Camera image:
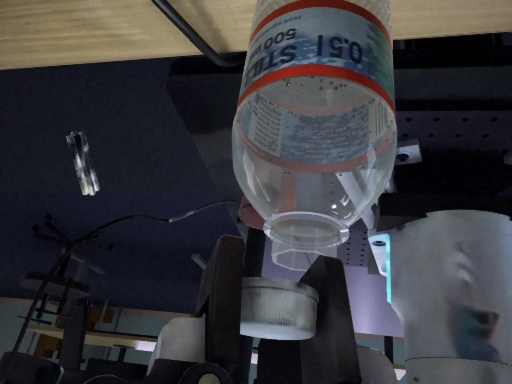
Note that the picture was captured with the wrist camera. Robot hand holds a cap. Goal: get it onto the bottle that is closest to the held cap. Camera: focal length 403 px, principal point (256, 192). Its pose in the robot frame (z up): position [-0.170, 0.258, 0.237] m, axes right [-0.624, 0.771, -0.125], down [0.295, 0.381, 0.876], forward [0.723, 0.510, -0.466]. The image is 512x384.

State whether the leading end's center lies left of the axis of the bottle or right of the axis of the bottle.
left
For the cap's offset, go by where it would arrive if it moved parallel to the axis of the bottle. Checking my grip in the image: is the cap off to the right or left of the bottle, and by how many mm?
Left, 9.4 mm
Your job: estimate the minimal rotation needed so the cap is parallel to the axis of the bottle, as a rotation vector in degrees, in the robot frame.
[1, 1, 0]
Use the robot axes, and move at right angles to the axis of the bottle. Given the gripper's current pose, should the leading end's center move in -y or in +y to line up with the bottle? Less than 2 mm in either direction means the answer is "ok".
+y
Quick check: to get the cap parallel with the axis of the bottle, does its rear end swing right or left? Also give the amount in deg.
1 deg left
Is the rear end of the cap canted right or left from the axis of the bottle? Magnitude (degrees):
1 deg right
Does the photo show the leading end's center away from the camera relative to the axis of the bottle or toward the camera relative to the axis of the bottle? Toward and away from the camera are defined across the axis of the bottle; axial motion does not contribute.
toward
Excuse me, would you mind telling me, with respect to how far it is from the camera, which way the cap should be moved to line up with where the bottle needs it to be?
Farther from the camera
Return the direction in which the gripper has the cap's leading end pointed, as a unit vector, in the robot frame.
[0.01, -0.02, -1.00]
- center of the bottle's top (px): (303, 261)
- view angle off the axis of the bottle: 71 deg
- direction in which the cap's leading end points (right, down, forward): [0.10, -0.88, 0.47]
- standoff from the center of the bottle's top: 14.4 mm
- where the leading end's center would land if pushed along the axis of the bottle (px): (276, 246)
